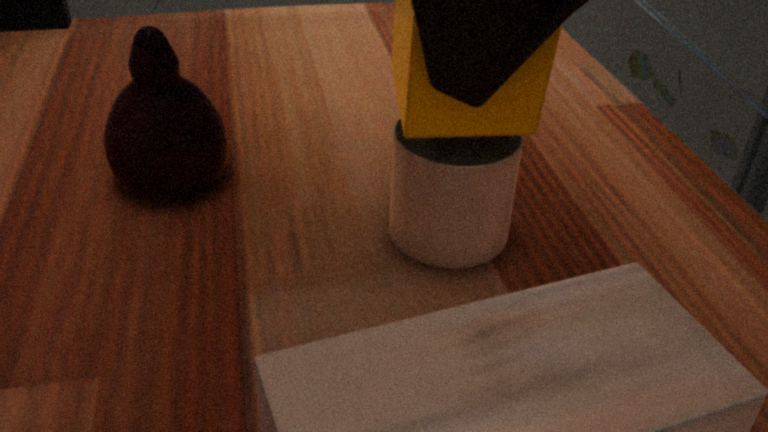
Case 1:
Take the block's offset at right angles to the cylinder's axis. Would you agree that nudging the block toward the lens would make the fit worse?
No
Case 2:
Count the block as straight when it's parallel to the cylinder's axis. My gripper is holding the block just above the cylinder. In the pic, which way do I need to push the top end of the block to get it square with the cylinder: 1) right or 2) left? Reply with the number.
2
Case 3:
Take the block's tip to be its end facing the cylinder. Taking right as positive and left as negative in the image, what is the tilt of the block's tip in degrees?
-2°
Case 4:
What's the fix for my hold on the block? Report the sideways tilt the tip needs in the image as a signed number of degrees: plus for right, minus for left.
2°
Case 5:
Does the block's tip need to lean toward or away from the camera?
It needs to lean toward the camera.
